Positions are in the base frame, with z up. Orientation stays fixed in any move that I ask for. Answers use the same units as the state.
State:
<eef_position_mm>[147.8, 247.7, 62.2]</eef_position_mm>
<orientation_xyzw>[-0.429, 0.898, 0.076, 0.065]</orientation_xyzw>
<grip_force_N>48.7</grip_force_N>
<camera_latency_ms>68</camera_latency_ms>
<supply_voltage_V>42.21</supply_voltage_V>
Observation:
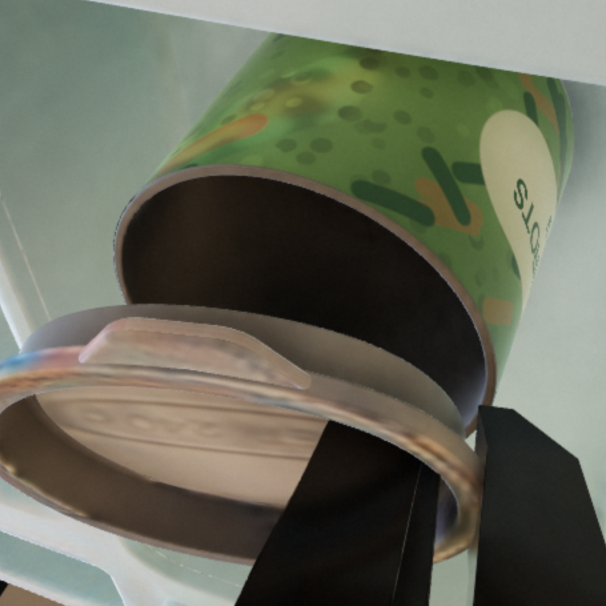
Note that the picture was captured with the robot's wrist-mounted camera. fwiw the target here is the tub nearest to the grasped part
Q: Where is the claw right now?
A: [147.8, 247.7, 62.2]

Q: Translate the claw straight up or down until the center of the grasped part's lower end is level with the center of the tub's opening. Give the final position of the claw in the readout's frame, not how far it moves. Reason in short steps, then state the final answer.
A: Now at [147.8, 247.7, 62.2]
Move by [0.0, 0.0, -22.3]
x: 147.8 + 0.0 = 147.8
y: 247.7 + 0.0 = 247.7
z: 62.2 - 22.3 = 39.9
Final answer: [147.8, 247.7, 39.9]

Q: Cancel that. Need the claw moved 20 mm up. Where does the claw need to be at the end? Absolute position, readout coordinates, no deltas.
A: [147.8, 247.7, 82.2]
